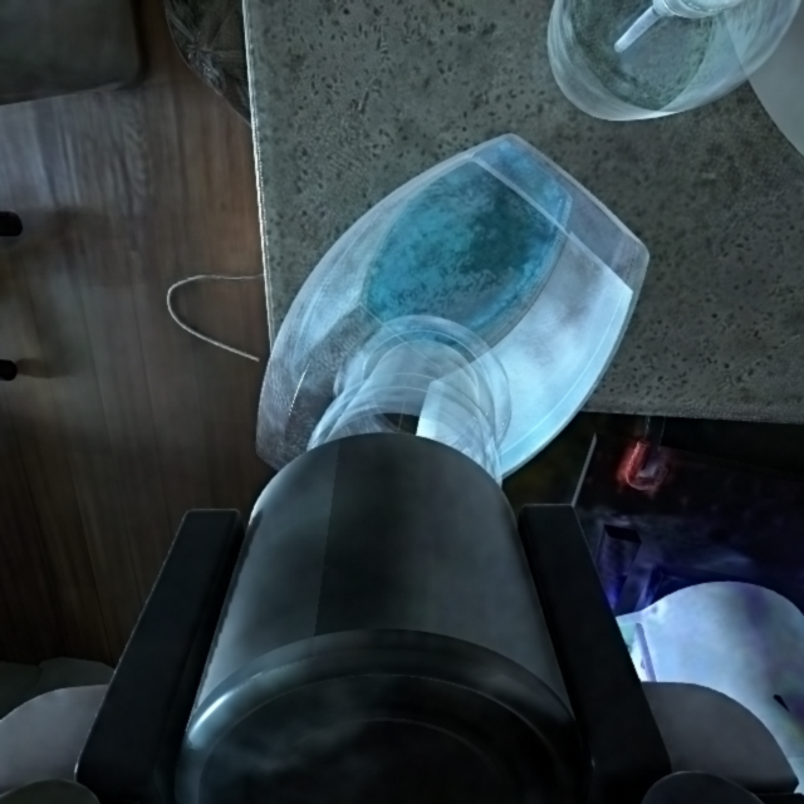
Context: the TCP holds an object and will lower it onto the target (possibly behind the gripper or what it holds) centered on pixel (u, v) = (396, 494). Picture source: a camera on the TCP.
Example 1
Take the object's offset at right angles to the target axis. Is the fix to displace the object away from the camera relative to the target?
No
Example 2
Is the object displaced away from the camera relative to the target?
Yes
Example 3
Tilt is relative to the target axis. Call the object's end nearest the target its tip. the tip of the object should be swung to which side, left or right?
right
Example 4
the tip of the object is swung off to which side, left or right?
left
